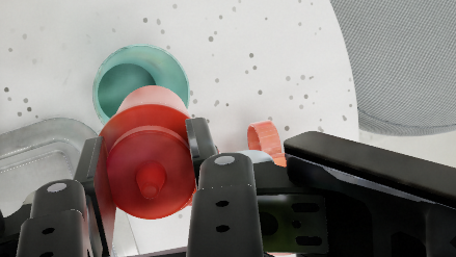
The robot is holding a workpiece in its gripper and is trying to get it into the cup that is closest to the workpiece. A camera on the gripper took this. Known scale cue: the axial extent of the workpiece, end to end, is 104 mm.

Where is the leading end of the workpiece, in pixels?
(152, 120)
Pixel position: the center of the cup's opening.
(141, 93)
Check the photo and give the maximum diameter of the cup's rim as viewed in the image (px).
95
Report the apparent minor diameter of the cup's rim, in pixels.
92
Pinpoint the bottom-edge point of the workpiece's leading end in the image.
(152, 154)
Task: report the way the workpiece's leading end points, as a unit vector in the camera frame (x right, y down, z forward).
[0.03, -0.25, 0.97]
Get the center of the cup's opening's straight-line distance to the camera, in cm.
28.5 cm
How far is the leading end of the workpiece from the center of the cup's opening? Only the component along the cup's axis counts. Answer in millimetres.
Unclear when looking along the axis: roughly 14 to 43 mm. A look from the side would settle it.
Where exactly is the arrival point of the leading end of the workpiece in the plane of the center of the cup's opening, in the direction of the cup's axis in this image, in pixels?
(144, 117)
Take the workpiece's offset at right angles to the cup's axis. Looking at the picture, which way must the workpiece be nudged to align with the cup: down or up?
Up
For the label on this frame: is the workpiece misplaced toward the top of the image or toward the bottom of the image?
Bottom
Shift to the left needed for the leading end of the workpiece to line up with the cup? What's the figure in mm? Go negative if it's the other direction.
1.1
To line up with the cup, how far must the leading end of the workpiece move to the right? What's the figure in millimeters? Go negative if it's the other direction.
-1.1
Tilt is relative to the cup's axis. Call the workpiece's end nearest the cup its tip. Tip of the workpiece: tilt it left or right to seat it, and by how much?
Left by 9°
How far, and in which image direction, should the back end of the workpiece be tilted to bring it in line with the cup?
9° to the right
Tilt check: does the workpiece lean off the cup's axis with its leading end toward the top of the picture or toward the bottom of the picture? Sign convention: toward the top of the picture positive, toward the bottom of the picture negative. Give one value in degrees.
8
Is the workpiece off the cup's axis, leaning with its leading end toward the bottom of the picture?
no
